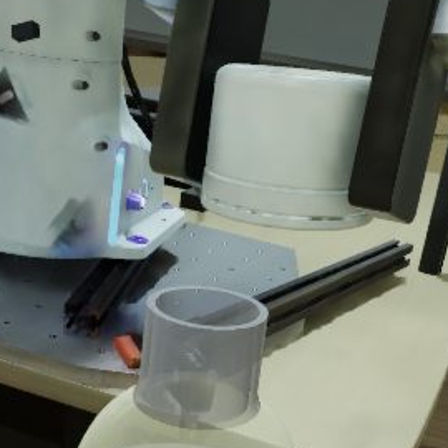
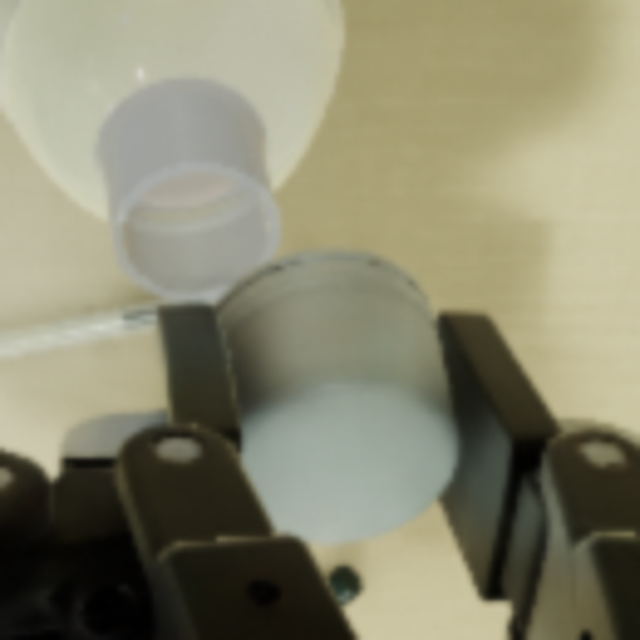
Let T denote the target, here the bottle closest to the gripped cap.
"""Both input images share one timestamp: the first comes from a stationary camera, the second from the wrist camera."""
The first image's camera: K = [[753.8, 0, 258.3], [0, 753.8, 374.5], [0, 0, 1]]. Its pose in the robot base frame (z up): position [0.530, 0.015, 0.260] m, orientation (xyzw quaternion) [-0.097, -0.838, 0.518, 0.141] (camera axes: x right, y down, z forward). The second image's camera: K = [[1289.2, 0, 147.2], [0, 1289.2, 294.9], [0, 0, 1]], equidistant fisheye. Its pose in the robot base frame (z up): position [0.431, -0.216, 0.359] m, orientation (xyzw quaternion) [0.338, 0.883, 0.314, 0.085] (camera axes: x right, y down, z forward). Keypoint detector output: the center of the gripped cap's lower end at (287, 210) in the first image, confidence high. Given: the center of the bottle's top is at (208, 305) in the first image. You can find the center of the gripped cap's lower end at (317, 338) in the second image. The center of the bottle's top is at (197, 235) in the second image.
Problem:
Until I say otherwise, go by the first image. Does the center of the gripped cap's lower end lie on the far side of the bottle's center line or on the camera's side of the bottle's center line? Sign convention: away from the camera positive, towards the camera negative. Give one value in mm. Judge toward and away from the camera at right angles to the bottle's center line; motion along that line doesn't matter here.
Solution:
-6

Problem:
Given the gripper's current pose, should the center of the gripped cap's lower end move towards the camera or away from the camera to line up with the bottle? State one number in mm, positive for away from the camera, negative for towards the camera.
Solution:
6

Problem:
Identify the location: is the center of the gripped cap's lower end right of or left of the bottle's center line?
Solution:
right

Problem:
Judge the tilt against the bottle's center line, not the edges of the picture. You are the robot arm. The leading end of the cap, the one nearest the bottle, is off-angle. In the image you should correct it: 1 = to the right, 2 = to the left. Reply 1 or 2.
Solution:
2

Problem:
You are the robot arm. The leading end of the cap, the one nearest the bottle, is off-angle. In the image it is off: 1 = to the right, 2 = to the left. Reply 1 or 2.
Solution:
1
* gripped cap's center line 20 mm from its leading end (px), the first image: (299, 95)
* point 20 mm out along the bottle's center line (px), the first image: (219, 208)
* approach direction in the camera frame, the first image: [-0.14, 0.90, 0.42]
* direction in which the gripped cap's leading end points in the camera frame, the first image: [-0.09, 0.90, 0.42]
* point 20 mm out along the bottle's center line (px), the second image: (211, 321)
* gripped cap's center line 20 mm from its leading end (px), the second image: (336, 444)
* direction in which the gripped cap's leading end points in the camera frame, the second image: [-0.02, -0.62, 0.78]
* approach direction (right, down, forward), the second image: [-0.06, -0.61, 0.79]
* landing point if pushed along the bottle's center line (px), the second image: (291, 240)
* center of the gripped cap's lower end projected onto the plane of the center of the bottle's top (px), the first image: (269, 325)

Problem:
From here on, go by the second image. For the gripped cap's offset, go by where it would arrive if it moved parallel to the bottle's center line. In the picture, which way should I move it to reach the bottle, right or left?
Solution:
left
